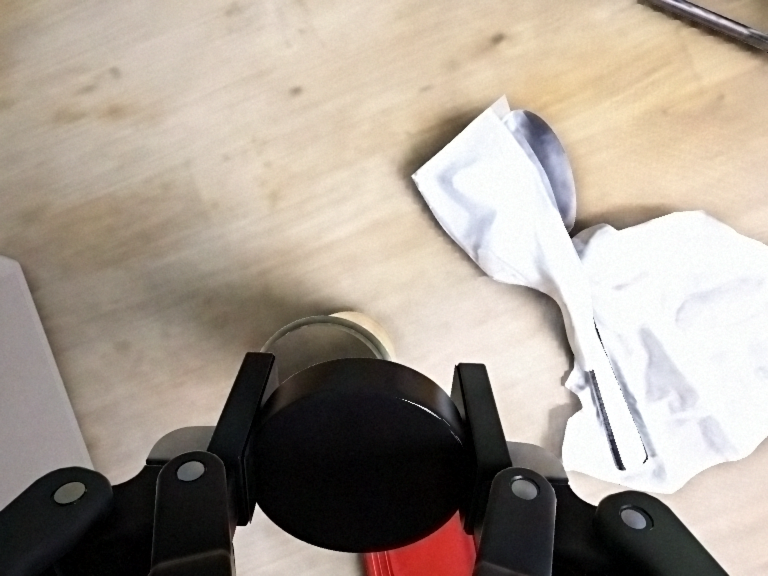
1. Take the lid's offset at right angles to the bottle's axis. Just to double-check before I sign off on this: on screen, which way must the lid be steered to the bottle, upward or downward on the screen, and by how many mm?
Upward, 3.0 mm

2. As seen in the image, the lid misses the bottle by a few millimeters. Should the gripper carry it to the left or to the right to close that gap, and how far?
To the left, 16.5 mm

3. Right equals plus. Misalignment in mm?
16.5 mm

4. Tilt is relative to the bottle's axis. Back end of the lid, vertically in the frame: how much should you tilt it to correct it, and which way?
28°, up
